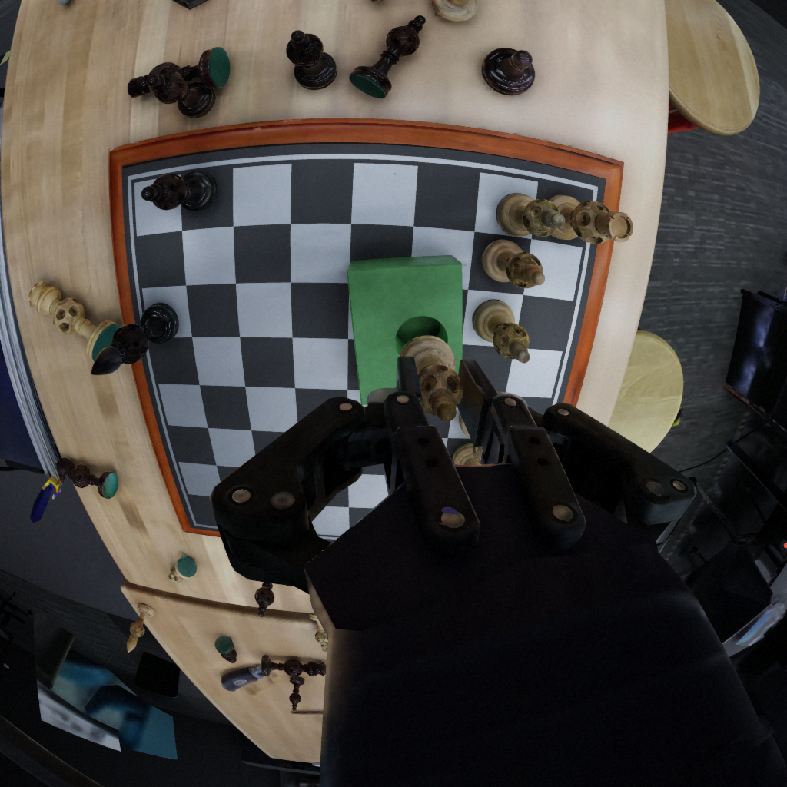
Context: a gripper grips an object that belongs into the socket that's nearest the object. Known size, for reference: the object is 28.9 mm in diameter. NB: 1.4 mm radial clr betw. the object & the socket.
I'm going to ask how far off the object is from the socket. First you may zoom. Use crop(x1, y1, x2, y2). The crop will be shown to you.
crop(300, 250, 510, 460)
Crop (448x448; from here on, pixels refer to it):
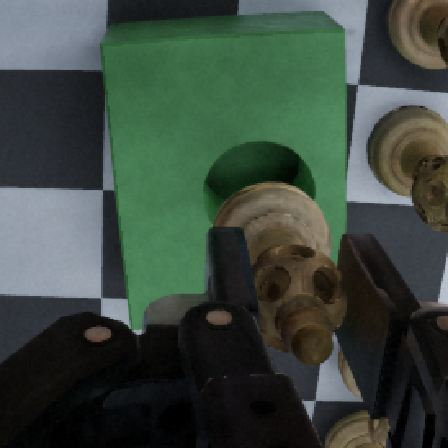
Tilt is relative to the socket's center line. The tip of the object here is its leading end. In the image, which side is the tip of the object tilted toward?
Left
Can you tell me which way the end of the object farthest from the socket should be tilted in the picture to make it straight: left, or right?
Left
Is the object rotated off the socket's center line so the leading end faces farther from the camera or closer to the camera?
Farther
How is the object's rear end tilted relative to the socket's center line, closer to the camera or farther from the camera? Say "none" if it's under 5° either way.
Closer
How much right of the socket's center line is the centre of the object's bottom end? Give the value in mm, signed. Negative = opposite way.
-1
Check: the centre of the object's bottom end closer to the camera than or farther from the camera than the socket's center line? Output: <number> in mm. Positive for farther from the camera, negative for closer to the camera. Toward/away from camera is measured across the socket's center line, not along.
0
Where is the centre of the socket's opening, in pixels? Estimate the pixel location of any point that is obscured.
(259,194)
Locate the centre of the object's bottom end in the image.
(268,237)
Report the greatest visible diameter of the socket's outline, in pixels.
113 px
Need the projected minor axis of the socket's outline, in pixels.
105 px
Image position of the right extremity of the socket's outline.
(314,180)
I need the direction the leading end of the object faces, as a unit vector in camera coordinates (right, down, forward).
[-0.03, -0.36, 0.93]
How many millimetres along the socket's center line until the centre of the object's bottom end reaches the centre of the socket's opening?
31 mm
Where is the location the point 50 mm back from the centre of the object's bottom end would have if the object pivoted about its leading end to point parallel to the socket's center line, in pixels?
(293,339)
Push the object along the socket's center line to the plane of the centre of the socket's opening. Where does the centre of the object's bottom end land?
(257,194)
